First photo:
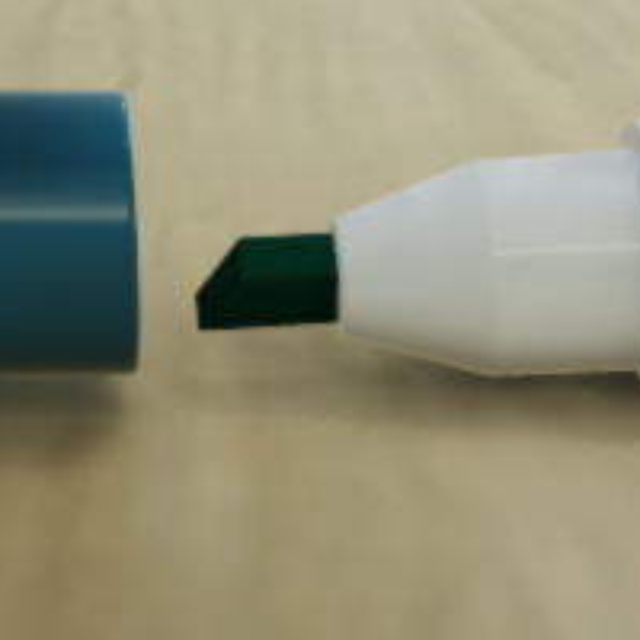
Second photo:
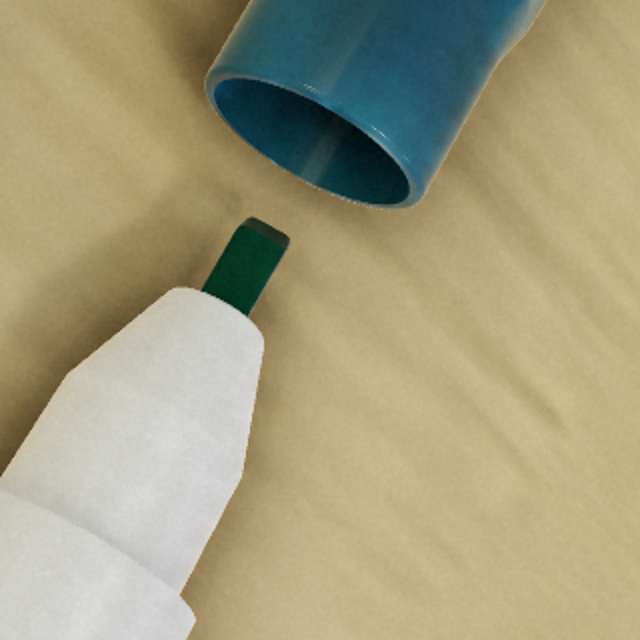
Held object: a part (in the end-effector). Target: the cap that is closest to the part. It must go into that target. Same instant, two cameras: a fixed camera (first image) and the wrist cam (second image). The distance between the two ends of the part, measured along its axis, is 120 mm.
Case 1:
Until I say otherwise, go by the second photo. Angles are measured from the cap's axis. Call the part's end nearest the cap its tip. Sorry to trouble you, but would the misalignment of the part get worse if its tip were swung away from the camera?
Yes

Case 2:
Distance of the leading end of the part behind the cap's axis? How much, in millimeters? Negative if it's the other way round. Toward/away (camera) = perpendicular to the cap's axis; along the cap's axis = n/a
5.6
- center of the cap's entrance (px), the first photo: (131, 233)
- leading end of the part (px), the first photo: (195, 296)
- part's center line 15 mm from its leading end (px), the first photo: (470, 279)
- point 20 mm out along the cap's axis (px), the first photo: (511, 228)
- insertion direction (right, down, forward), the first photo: [-0.94, 0.05, -0.32]
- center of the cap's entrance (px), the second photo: (311, 142)
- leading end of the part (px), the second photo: (274, 218)
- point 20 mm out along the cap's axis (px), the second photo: (144, 433)
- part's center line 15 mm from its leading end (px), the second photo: (155, 424)
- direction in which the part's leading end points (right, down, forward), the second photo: [0.49, -0.85, 0.20]
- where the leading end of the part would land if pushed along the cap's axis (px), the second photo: (301, 172)
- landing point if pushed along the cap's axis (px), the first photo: (130, 297)

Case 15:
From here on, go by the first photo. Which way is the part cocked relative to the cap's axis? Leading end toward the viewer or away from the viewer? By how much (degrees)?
3° away

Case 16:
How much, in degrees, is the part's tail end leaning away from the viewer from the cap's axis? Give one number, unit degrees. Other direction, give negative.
-3
